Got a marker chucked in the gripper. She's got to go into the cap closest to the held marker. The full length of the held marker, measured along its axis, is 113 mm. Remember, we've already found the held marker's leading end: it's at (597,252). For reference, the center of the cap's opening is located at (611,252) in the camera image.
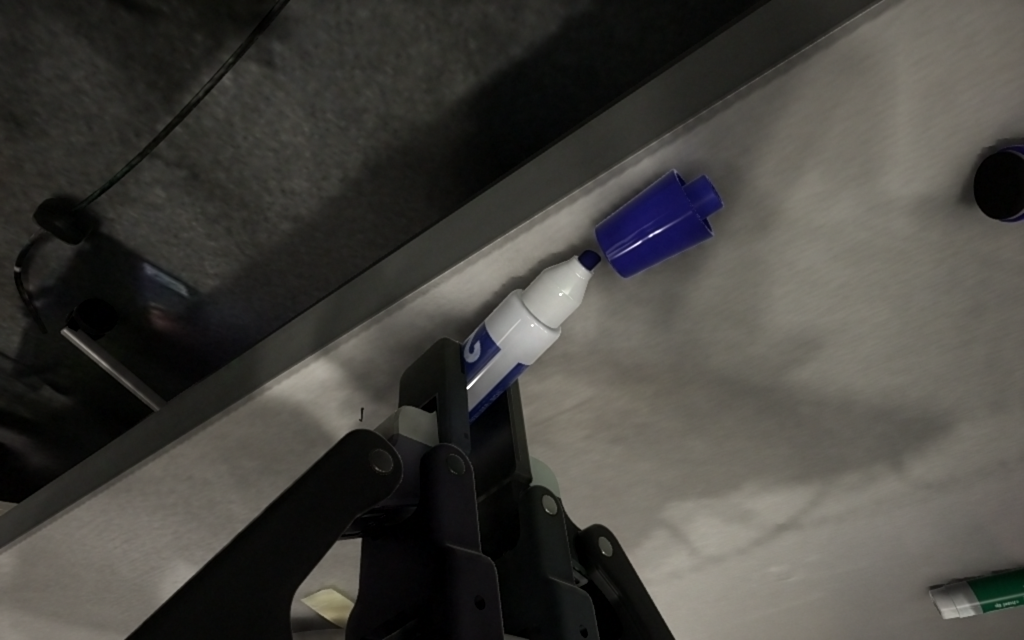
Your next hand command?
Tilt the marker's back end 14° toward the top of the picture and 5° to the far side, pivoting on its leading end. Shift the marker 2 mm toward the bottom of the picture and 2 mm to the far side. Then push it straight in.
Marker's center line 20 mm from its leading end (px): (543,307)
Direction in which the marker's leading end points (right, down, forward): [0.66, -0.68, -0.33]
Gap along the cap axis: 2 mm
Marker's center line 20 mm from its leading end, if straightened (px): (534,291)
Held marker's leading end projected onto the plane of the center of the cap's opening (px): (606,247)
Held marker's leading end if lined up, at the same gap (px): (603,257)
